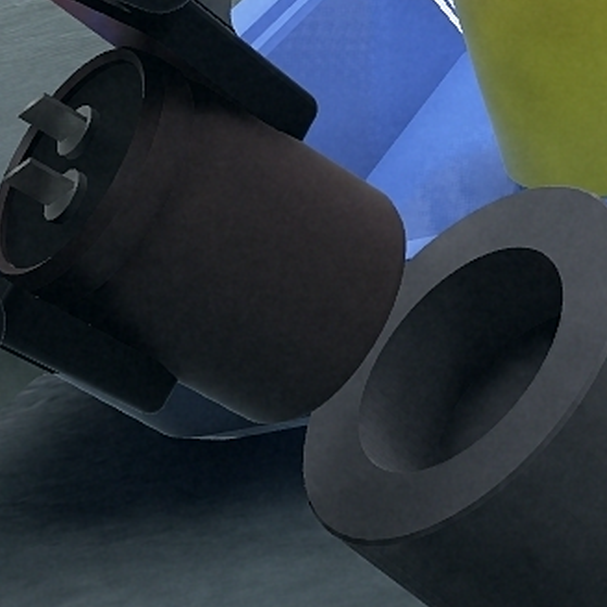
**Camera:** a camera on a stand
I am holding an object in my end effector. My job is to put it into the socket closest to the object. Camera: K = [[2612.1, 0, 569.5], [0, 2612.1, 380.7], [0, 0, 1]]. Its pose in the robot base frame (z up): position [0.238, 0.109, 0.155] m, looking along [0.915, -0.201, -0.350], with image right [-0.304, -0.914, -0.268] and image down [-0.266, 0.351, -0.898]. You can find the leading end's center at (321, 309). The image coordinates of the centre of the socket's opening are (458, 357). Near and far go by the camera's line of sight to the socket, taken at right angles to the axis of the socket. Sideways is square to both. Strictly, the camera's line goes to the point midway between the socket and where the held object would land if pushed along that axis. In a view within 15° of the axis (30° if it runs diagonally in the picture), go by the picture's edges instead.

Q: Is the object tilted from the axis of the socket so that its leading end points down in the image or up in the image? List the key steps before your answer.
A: Leading end at (321, 309)
30 mm back along its center line: (128, 197)
If it were straight, that would be at (148, 167)
The difference has a component of 36.0 px down in the image
At about 8.45 px/mm, that's 36.0 / 8.45 = 4.3 mm
Its rear end leans asin(4.3 / 30) = 8° that way, so its leading end points up in the image
=> Up
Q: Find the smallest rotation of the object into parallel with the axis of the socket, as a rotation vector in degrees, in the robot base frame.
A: [8, 2, 1]
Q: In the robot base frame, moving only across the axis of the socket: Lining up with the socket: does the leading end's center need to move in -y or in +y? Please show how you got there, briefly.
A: Move down in the image ≈ -6.3 mm, along [-0.04, 0.86, -0.51]
Move away from the camera ≈ -3.8 mm, along [0.98, 0.12, 0.13]
y: -6.3 × 0.86 + -3.8 × 0.12 = -5.9 mm
=> -y
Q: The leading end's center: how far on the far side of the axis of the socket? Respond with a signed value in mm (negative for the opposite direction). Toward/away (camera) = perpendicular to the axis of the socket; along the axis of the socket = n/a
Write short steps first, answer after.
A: Leading end at (321, 309), socket at (458, 357)
Gap along the axis ≈ 17.6 mm
Pushed straight in, it lands at (414, 386)
Its miss has a component of 15.3 px away from the camera
Scale that way ≈ 4.05 px/mm
Offset = 15.3 / 4.05 = 3.8 mm
=> 3.8
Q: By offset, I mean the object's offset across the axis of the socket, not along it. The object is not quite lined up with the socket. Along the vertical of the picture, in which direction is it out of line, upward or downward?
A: Downward
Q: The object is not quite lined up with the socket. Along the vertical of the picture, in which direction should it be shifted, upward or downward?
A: Upward
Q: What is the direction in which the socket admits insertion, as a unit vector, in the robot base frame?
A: [0.17, -0.50, -0.85]
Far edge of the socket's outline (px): (405, 315)
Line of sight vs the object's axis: 61°
